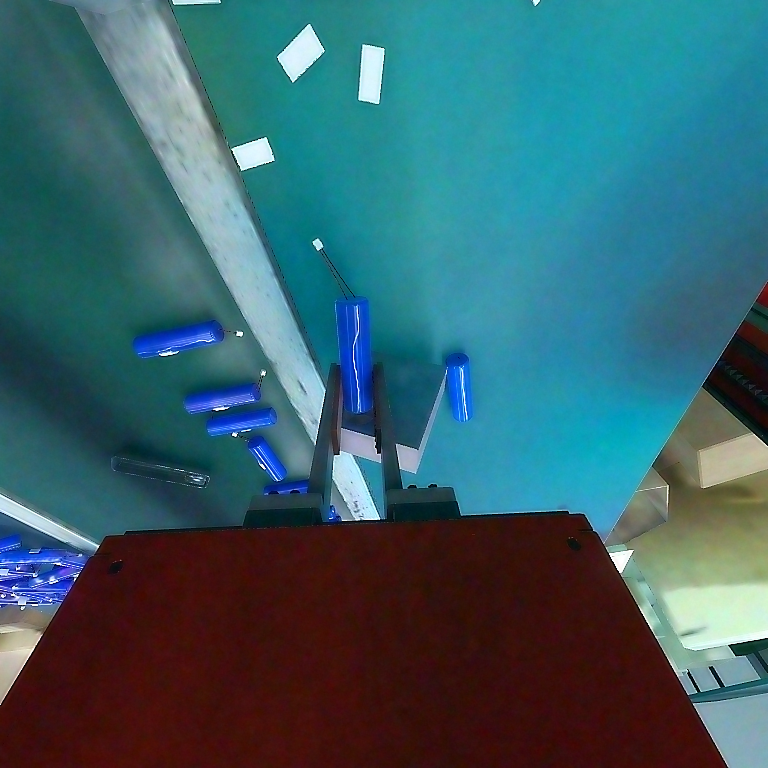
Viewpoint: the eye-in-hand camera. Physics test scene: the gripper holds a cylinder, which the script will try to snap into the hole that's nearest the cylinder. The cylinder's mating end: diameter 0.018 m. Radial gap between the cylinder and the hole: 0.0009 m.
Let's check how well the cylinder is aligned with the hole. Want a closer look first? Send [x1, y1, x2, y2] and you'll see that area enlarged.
[300, 330, 470, 500]
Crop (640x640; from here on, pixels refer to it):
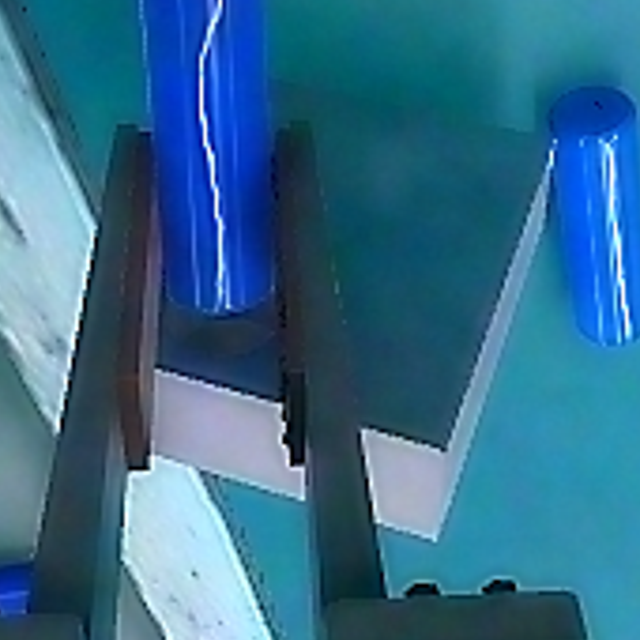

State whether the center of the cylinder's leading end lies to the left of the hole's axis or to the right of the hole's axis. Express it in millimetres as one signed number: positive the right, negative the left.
0

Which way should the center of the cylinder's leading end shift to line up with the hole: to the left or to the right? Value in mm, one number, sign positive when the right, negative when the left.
0

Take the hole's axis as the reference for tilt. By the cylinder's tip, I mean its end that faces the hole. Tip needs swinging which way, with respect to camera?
Away from the camera.

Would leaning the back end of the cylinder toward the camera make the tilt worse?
No

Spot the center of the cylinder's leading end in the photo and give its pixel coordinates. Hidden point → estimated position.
(220, 289)

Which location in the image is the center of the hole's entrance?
(225, 311)

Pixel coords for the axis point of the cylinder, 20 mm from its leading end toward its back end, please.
(213, 180)

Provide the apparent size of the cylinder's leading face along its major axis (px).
109

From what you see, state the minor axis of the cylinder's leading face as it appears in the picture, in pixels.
55

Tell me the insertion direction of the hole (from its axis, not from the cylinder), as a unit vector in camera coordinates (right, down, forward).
[0.02, 0.74, 0.68]

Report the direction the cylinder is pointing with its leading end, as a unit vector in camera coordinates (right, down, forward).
[0.02, 0.89, 0.45]

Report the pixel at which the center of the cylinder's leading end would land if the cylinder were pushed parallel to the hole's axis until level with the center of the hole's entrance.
(222, 309)

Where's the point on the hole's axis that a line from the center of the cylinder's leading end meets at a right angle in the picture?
(223, 290)
